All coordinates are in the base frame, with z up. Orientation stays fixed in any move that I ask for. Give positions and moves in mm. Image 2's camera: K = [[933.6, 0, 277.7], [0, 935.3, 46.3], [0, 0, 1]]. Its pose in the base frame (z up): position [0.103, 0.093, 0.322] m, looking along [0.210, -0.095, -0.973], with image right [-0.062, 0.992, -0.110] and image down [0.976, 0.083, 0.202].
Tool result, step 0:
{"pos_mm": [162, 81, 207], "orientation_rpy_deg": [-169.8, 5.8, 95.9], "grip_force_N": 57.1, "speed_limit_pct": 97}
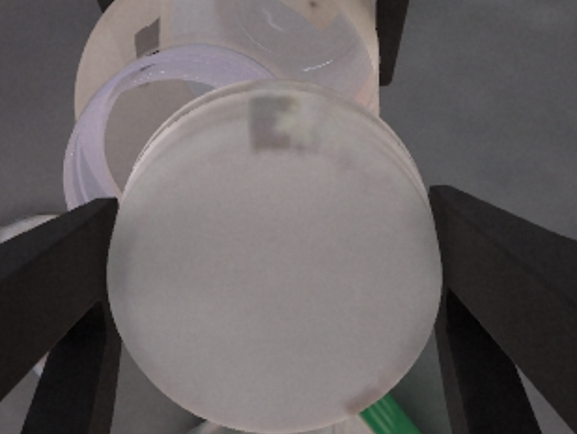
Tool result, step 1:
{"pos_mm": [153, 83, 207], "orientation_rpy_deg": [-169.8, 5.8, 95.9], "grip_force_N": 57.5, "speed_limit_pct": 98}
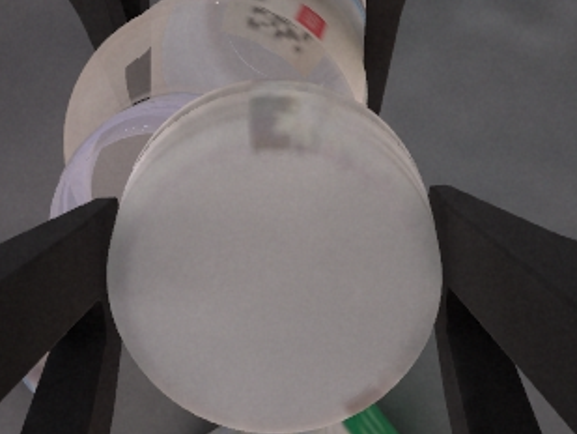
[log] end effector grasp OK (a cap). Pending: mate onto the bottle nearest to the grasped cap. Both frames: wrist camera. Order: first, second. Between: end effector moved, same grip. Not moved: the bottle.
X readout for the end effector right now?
153

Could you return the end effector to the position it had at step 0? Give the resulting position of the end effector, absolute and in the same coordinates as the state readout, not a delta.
[162, 81, 207]
